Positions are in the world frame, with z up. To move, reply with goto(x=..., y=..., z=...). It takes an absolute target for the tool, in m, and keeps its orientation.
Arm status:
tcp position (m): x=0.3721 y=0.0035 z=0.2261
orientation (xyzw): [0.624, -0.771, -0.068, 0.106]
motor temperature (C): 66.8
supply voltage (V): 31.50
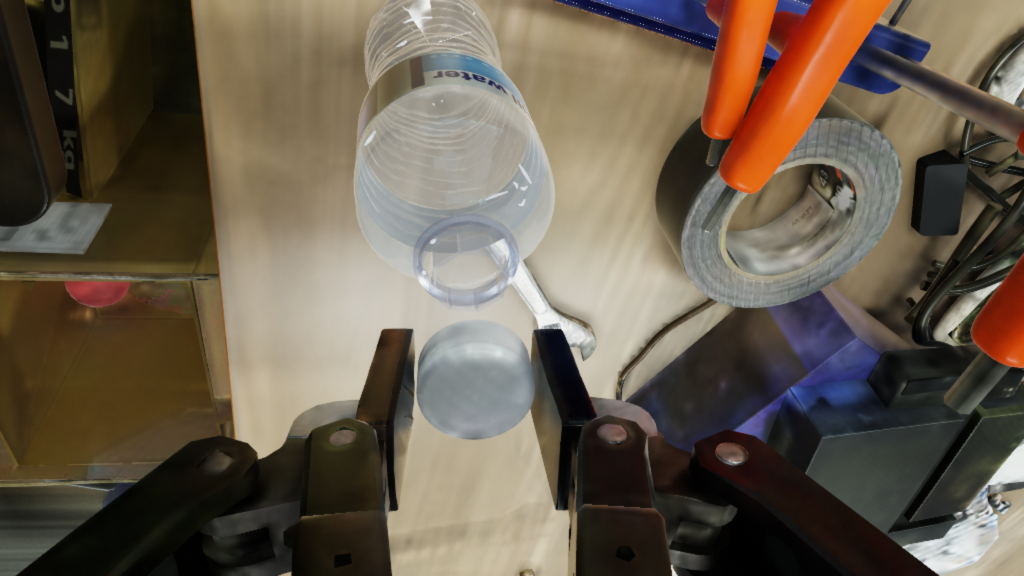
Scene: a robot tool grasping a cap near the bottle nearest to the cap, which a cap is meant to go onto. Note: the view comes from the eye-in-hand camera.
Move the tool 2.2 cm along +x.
goto(x=0.3941, y=0.0035, z=0.2261)
